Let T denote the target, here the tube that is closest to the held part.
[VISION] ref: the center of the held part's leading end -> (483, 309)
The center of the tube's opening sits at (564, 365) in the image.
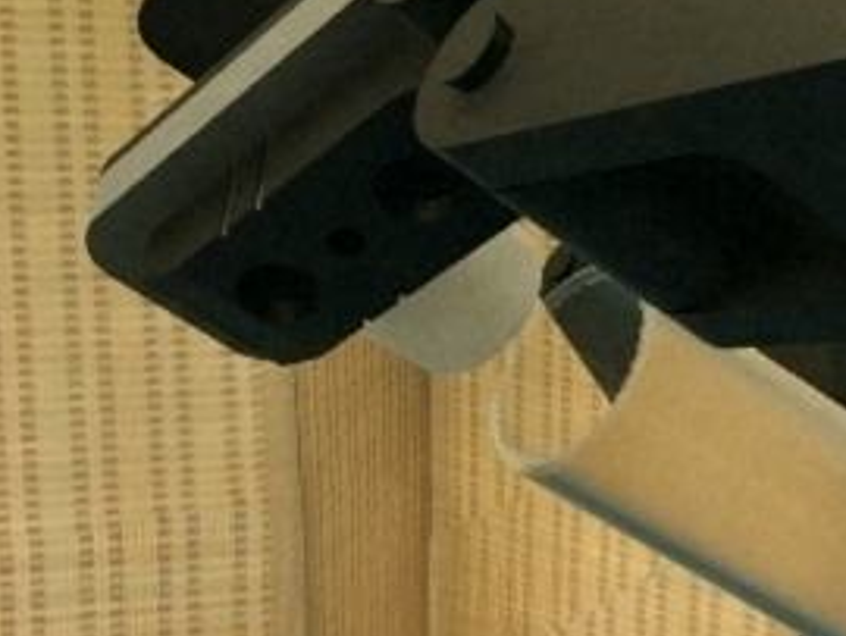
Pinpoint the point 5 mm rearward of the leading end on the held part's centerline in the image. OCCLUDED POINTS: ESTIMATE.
(447, 280)
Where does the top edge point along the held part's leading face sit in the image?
(533, 242)
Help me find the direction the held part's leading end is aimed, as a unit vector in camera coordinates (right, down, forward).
[0.68, 0.50, 0.54]
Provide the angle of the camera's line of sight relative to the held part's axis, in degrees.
58 deg
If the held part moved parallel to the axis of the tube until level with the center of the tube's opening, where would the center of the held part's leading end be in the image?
(525, 334)
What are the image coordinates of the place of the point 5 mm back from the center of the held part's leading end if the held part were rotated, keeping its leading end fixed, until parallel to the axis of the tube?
(442, 283)
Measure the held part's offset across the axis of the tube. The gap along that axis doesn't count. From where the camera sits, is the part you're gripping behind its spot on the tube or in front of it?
Behind
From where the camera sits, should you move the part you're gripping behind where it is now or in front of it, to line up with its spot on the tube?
In front
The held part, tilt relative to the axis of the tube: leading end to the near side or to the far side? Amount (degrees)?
Far side, 4 deg
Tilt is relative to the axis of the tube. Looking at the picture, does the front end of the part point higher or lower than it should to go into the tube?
lower
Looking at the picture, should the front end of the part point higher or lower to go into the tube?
higher
